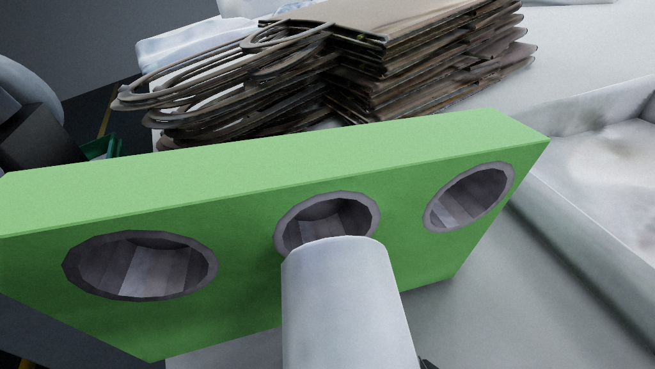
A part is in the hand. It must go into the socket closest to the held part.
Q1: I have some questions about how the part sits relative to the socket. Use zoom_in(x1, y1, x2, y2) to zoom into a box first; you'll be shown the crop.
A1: zoom_in(150, 99, 420, 369)
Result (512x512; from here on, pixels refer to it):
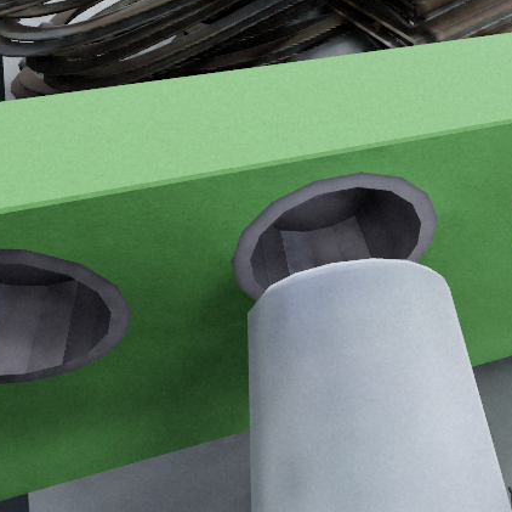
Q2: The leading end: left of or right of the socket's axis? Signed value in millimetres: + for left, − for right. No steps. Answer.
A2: 0.9
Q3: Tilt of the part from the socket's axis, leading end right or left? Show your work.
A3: Leading end at (347, 293)
20 mm back along its center line: (366, 419)
If it were straight, that would be at (384, 408)
The difference has a component of 20.9 px left
At about 6.55 px/mm, that's 20.9 / 6.55 = 3.2 mm
Its back end leans asin(3.2 / 20) = 9° that way, so its leading end points right
Answer: Right
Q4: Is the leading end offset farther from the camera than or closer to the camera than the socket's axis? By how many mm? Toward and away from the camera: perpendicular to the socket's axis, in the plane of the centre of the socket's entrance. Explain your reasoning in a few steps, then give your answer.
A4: Leading end at (347, 293), socket at (338, 251)
Gap along the axis ≈ 12.6 mm
Pushed straight in, it lands at (330, 240)
Its miss has a component of 13.2 px closer to the camera
Scale that way ≈ 2.93 px/mm
Offset = 13.2 / 2.93 = 4.5 mm
Answer: 4.5 mm closer
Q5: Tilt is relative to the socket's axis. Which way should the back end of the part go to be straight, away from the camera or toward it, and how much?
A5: Toward the camera, 12 degrees.
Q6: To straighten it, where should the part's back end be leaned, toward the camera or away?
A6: It should be leaned toward the camera.
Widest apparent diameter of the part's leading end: 190 px
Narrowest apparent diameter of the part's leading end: 61 px
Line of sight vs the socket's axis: 54°
